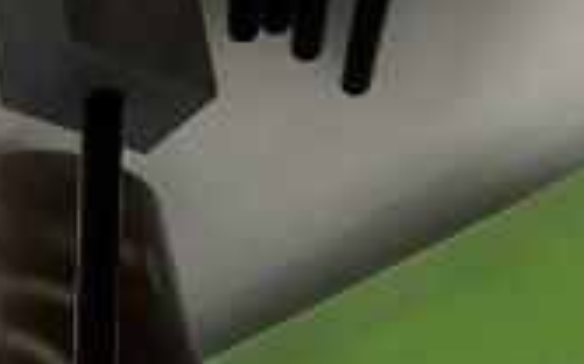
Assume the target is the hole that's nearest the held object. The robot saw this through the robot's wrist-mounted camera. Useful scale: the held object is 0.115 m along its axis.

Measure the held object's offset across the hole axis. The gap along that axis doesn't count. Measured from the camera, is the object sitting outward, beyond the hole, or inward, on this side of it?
Inward

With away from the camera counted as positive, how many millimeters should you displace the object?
2.9 mm

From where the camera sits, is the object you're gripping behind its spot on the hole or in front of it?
In front

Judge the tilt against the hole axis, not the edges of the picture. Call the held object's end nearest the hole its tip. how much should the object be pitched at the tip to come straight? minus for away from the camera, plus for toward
+4.8°

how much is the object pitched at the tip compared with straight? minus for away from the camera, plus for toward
-4.8°

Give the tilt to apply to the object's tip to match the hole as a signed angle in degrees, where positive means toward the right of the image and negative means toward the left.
-9.3°

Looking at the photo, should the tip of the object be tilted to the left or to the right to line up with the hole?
To the left.
